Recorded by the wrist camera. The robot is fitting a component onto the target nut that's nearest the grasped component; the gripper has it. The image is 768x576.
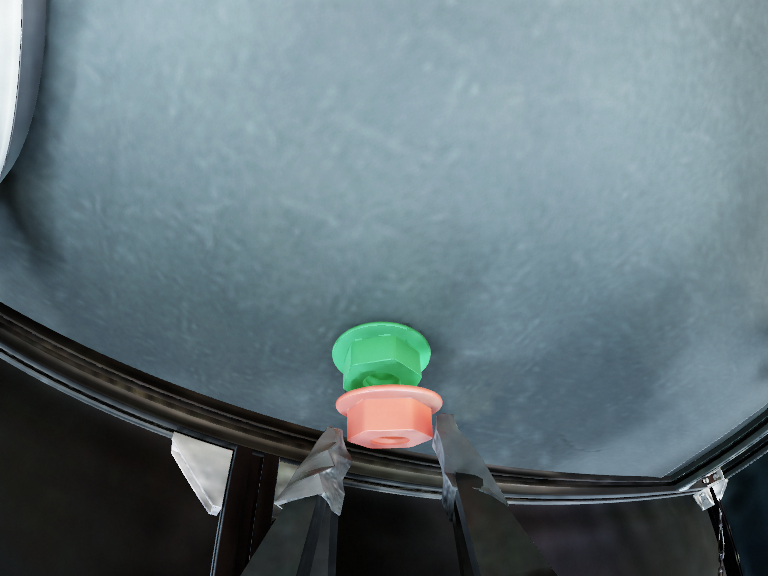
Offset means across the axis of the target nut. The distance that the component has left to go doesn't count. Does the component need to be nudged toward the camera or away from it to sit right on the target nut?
Toward it
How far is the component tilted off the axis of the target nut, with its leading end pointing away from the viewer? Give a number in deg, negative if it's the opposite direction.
-12
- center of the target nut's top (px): (381, 384)
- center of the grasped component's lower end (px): (389, 403)
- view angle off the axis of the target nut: 56°
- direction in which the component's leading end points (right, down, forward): [-0.02, -0.80, 0.59]
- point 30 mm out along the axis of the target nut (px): (382, 468)
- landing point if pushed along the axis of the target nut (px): (388, 387)
